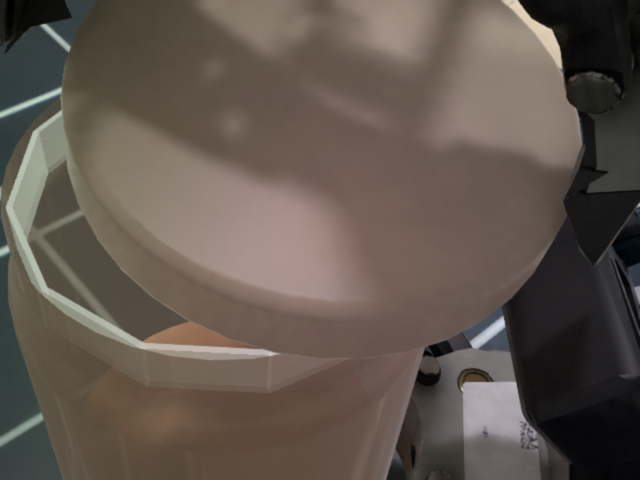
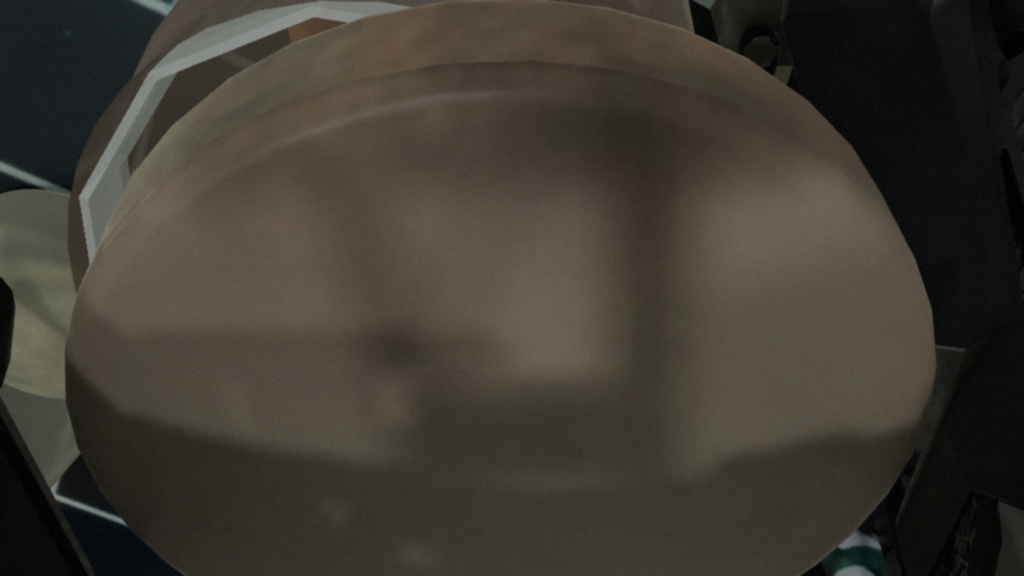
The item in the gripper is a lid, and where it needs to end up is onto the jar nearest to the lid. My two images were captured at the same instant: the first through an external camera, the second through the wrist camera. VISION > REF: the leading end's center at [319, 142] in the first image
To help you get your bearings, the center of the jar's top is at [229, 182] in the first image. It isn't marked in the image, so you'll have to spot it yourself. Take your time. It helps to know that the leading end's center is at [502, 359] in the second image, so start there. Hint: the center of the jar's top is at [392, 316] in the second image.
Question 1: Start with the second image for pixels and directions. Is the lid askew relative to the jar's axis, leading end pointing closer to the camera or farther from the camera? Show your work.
Leading end at [502, 359]
10 mm back along its center line: [504, 413]
If it were straight, that would be at [495, 407]
The difference has a component of 3.7 px farther from the camera
At about 5.64 px/mm, that's 3.7 / 5.64 = 0.7 mm
Its tail end leans asin(0.7 / 10) = 4° that way, so its leading end points closer to the camera
Answer: Closer

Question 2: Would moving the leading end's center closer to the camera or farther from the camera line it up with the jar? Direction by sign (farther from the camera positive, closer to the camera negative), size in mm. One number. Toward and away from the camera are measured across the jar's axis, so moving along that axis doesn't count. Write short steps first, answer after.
The second image: leading end at [502, 359], jar at [392, 316]
The first image: leading end at [319, 142], jar at [229, 182]
Let g be the gap along the axis, d the offset away from the second image's camera, and s the offset to the right in the second image
s ≈ 17.3 mm
In the second image it looks 1.2 mm out along the axis: 0.63 g + 0.77 d - 0.07 s = 1.2
In the first image it looks 8.8 mm out along the axis: 0.71 g - 0.54 d - 0.45 s = 8.8
Solving: g = 15.9 mm, d = -9.9 mm
Answer: 9.9

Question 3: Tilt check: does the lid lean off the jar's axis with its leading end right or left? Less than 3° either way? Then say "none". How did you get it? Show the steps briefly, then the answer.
Leading end at [502, 359]
10 mm back along its center line: [504, 413]
If it were straight, that would be at [495, 407]
The difference has a component of 10.2 px right
At about 7.61 px/mm, that's 10.2 / 7.61 = 1.3 mm
Its tail end leans asin(1.3 / 10) = 7° that way, so its leading end points left
Answer: Left

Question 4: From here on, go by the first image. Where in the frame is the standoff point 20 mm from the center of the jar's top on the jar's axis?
[229, 116]

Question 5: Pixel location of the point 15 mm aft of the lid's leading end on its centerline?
[330, 94]

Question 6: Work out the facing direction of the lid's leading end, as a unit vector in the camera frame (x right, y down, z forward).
[-0.15, 0.55, 0.82]

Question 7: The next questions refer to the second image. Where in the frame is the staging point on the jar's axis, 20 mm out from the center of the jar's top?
[365, 401]

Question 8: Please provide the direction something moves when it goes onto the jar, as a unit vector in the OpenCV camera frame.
[0.09, -0.58, 0.81]

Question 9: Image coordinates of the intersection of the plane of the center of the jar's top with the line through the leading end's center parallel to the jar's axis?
[512, 292]

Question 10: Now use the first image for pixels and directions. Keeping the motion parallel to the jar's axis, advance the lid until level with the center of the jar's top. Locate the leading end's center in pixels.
[314, 193]
